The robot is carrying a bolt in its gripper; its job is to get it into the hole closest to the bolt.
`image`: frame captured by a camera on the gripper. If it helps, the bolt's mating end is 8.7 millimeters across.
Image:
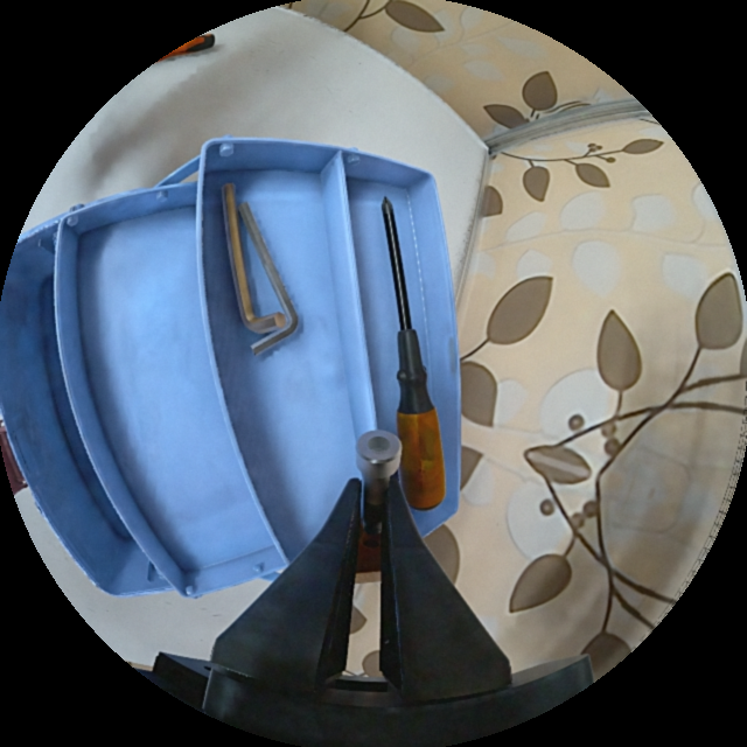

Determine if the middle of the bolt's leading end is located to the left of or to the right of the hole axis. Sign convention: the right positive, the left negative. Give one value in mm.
0.0

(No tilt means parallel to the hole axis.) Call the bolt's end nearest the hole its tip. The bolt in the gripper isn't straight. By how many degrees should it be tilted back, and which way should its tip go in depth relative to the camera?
2°, tip away from the camera

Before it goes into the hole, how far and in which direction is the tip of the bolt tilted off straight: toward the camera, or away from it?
2° toward the camera
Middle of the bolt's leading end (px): [372, 527]
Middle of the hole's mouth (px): [371, 538]
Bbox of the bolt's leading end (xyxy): [363, 519, 382, 535]
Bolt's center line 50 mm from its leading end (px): [377, 457]
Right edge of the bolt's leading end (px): [382, 527]
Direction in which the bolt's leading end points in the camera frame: [-0.03, 0.86, 0.51]
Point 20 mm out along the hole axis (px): [373, 522]
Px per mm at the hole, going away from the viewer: 1.8
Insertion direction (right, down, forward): [-0.04, 0.84, 0.53]
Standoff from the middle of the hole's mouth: 10.2 mm
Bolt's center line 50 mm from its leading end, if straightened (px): [378, 460]
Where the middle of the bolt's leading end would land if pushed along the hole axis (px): [372, 535]
